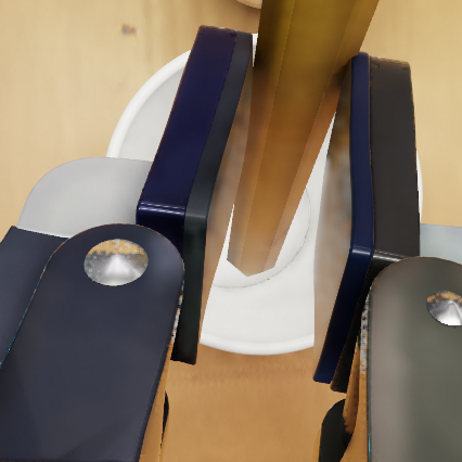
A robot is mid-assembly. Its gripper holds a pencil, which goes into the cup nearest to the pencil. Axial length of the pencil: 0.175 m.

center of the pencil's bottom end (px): (247, 276)
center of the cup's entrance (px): (264, 193)
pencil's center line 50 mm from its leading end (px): (259, 227)
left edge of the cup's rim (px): (111, 192)
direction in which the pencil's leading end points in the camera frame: [-0.02, 0.29, 0.96]

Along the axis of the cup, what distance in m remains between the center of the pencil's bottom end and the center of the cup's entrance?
Can't tell exactly from nearly end-on: about 0.0000 to 0.0120 m. A look from the side would settle it.
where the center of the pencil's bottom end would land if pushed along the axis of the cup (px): (246, 276)

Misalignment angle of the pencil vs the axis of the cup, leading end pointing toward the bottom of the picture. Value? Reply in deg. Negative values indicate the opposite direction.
14

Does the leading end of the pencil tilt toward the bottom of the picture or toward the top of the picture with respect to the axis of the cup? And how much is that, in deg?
down, 14 degrees

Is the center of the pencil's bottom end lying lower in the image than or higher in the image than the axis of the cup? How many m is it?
lower, 0.0227 m

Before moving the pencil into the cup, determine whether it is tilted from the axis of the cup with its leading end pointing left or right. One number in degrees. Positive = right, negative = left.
2

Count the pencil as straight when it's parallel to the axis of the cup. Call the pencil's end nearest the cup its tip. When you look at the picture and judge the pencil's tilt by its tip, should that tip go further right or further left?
The tip should go further left.
